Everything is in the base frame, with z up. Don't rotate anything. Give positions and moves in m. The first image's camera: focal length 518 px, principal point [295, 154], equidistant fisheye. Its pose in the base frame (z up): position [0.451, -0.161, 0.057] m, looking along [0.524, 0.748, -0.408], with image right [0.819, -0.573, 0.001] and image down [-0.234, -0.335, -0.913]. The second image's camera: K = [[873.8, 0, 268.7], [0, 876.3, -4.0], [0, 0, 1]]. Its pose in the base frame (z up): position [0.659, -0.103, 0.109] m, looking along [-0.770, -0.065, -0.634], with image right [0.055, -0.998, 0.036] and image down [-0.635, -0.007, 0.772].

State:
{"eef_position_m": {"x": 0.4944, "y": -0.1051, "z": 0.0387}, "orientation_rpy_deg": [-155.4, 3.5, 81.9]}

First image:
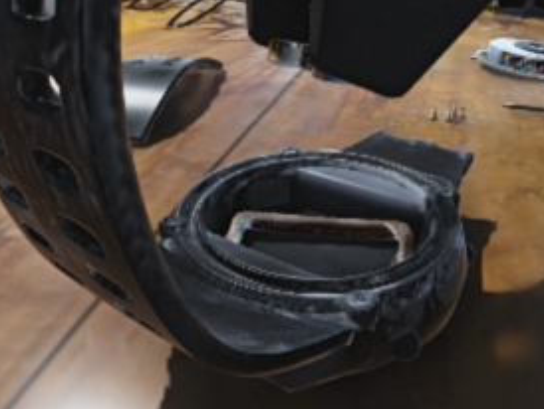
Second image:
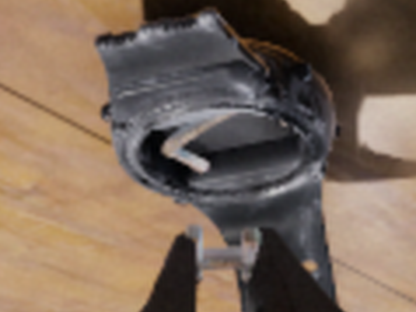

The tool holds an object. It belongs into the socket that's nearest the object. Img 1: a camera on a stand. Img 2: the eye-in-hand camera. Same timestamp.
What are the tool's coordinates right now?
{"x": 0.4944, "y": -0.1051, "z": 0.0387}
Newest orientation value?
[-155.4, 3.5, 81.9]
